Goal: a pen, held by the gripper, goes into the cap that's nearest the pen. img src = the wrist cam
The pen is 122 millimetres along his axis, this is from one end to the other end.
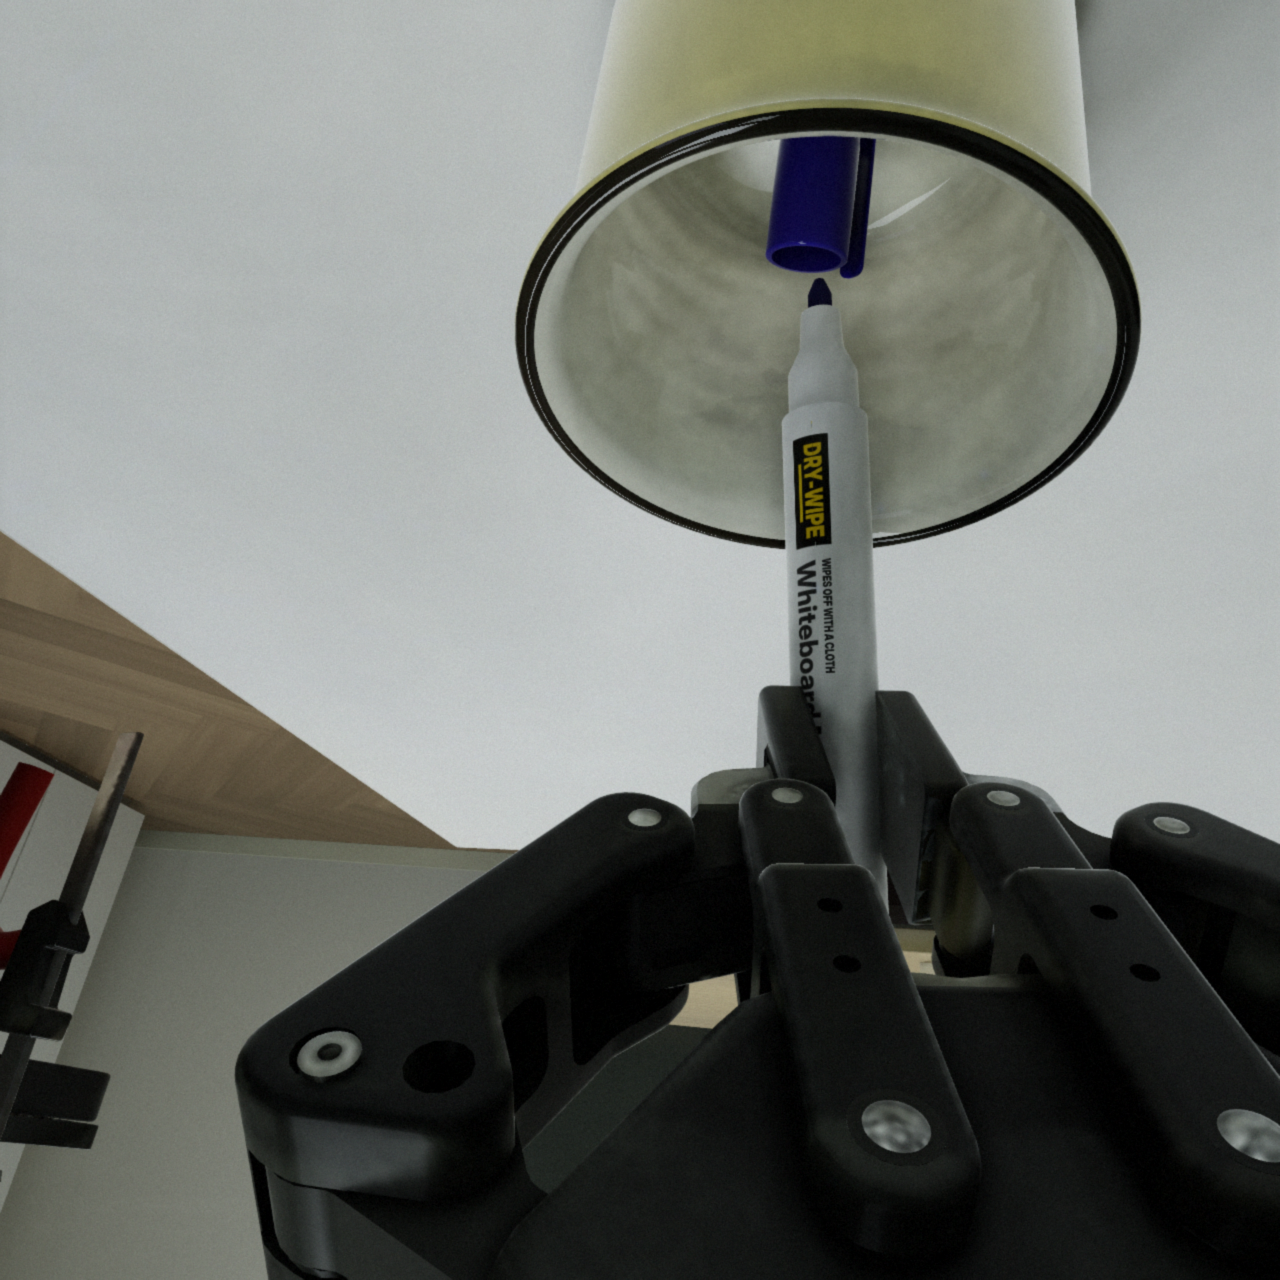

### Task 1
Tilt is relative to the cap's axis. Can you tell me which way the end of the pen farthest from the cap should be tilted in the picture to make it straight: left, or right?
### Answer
Left
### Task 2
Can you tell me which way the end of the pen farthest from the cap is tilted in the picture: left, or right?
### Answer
Right
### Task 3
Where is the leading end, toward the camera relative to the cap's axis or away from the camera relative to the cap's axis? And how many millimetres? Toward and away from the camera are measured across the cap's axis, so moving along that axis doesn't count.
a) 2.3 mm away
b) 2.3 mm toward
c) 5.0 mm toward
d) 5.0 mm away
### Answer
c
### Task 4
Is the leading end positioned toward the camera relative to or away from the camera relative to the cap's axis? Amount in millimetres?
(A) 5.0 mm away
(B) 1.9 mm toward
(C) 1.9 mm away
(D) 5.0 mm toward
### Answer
D
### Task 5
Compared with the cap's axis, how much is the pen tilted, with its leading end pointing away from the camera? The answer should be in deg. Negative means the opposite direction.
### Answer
13
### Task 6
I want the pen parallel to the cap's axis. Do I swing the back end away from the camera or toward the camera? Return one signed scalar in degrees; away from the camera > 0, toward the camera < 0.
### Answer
13
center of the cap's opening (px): (806, 258)
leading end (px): (819, 278)
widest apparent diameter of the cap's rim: 70 px
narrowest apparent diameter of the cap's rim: 25 px
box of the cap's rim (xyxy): [771, 245, 840, 271]
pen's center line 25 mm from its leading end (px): (823, 402)
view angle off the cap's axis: 70°
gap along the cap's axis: 5.3 mm
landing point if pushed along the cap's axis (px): (822, 250)
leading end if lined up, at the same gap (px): (802, 286)
